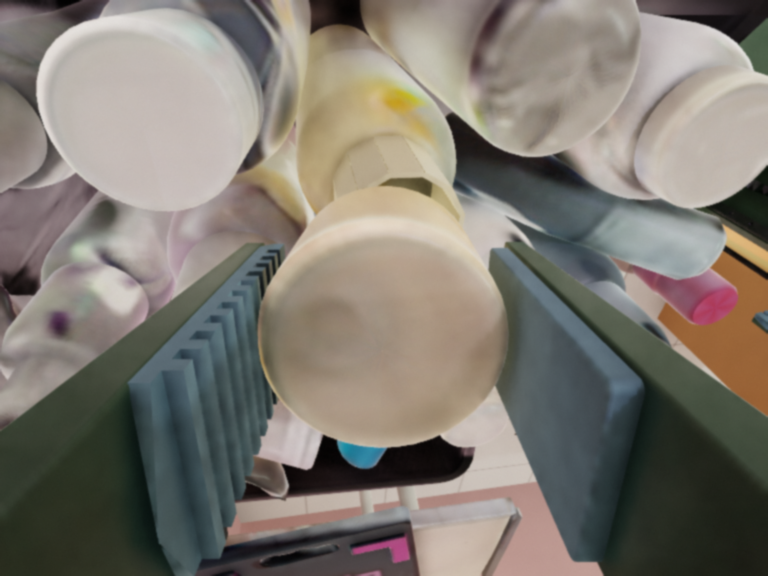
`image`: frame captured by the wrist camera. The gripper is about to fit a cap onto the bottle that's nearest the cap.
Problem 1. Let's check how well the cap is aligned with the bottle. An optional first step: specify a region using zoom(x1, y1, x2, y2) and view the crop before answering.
zoom(80, 70, 480, 470)
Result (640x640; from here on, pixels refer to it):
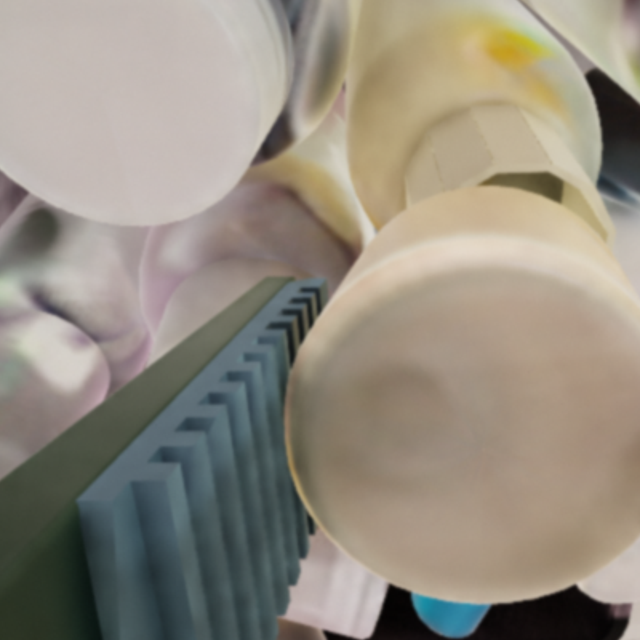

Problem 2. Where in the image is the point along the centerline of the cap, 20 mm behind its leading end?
(488, 393)

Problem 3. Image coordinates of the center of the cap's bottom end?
(487, 332)

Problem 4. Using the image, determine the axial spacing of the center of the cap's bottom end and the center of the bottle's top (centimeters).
2.24

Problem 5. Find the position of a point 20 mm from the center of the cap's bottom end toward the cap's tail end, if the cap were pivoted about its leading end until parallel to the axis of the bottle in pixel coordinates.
(515, 431)

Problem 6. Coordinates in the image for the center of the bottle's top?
(517, 259)

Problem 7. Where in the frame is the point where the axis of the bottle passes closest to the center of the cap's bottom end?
(548, 337)

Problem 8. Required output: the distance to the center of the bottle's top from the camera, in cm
11.6 cm

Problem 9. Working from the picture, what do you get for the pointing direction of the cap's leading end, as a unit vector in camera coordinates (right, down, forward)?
[-0.01, -0.36, 0.93]

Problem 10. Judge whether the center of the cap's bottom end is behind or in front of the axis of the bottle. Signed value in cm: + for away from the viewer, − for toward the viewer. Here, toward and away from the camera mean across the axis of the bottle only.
-0.44

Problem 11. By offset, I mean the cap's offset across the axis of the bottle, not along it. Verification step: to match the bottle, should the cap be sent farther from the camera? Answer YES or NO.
YES

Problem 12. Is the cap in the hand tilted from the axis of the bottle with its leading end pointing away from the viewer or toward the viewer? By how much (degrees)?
17° away

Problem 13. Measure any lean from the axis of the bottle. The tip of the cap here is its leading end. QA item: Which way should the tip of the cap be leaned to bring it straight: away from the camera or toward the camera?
The tip should be leaned 17° toward the camera.

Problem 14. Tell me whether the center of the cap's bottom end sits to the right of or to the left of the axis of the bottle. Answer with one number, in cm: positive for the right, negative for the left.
-0.77

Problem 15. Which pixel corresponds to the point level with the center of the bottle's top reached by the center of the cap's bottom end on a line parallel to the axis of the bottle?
(465, 253)

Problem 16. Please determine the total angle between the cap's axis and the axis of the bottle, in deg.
18
